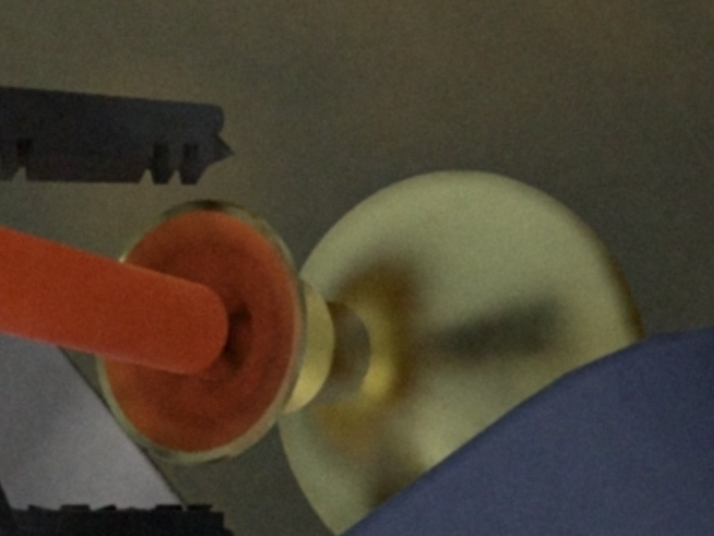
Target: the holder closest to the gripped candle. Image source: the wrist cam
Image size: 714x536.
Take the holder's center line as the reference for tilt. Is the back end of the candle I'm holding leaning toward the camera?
Yes.

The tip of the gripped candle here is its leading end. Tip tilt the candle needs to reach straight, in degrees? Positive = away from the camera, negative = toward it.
-2°

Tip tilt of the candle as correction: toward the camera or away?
As correction, the tip should be tilted 2° toward the camera.

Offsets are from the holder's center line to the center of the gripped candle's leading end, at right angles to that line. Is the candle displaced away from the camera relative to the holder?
No

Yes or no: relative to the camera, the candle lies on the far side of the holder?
No

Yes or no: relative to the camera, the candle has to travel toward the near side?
No

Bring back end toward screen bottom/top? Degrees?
Toward screen bottom, 3°

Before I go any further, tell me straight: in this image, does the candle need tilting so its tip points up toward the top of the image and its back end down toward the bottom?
Yes

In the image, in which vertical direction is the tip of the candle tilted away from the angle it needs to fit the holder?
Down
